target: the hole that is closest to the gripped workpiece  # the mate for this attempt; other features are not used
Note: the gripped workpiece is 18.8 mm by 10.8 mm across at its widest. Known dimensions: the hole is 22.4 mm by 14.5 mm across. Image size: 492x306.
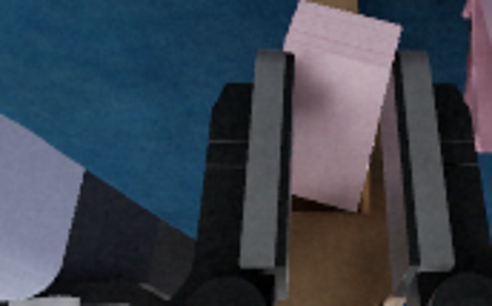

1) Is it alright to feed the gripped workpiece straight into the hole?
Not yet. Twist the gripped workpiece 14.3° anticlockwise, as seen from its tail end. Then slide it straight in.

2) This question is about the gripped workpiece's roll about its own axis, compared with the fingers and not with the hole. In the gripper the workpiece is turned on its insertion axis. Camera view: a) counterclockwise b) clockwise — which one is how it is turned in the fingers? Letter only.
b

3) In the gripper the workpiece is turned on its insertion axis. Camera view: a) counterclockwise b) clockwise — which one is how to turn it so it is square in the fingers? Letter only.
a
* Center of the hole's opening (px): [326, 184]
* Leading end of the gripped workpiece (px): [327, 182]
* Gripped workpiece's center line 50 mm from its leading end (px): [335, 100]
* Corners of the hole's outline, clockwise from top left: [285, 156], [369, 158], [369, 213], [281, 211]
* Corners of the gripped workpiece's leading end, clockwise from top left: [298, 153], [367, 172], [356, 212], [286, 192]
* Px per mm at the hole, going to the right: 3.8
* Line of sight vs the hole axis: 19.1°
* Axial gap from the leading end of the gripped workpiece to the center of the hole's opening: 0.5 mm
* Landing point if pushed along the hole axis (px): [327, 183]
